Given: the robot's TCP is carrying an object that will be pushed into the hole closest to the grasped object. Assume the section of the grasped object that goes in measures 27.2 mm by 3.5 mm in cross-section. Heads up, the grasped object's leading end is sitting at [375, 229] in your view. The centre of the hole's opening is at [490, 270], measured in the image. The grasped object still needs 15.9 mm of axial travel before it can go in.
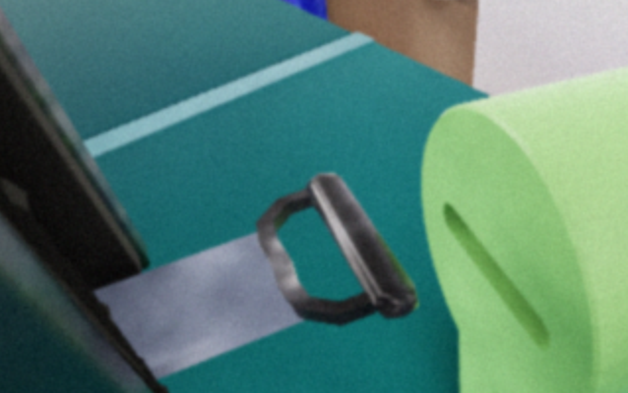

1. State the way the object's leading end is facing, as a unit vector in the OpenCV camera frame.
[0.88, -0.39, 0.28]
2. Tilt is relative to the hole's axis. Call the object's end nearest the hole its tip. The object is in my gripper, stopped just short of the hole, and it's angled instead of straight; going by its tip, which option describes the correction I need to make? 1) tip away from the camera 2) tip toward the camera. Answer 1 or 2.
1
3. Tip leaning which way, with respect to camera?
Toward the camera.
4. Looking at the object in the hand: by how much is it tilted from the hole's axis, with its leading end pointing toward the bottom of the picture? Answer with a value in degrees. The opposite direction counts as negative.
-6
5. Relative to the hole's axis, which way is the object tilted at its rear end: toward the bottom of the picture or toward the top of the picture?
Down
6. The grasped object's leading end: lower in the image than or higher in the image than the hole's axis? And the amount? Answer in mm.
9 mm higher
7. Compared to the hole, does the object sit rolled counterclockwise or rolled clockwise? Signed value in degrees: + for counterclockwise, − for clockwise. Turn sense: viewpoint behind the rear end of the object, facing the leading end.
4
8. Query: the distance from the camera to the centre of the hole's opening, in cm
8.6 cm
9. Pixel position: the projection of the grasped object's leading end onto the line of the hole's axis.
[383, 307]
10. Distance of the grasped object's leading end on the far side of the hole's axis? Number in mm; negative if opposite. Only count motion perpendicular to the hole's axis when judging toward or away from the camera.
-8
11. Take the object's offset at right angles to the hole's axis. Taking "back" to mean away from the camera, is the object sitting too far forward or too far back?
too far forward
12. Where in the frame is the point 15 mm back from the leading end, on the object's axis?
[248, 283]
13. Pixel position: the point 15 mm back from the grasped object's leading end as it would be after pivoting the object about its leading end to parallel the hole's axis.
[243, 268]
